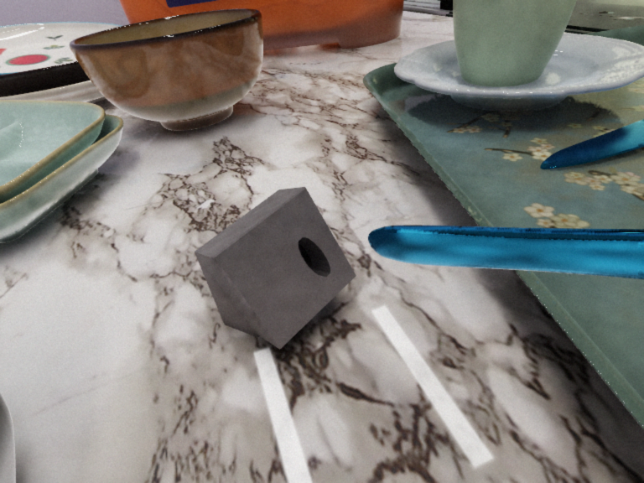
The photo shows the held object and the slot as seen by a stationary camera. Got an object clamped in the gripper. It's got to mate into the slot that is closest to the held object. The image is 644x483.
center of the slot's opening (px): [314, 257]
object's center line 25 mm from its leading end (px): [449, 251]
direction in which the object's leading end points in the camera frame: [-0.55, -0.06, 0.83]
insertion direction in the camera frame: [-0.54, -0.07, 0.84]
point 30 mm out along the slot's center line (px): [385, 271]
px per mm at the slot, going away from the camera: 2.9
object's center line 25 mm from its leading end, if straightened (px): [448, 252]
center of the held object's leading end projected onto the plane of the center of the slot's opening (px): [339, 240]

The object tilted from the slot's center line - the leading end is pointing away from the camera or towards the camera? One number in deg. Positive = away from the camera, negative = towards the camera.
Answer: -0.5

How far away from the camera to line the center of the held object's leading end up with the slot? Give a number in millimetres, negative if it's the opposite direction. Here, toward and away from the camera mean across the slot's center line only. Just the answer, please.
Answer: -8

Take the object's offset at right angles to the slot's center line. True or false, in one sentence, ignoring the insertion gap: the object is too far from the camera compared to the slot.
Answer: True, it is too far from the camera.
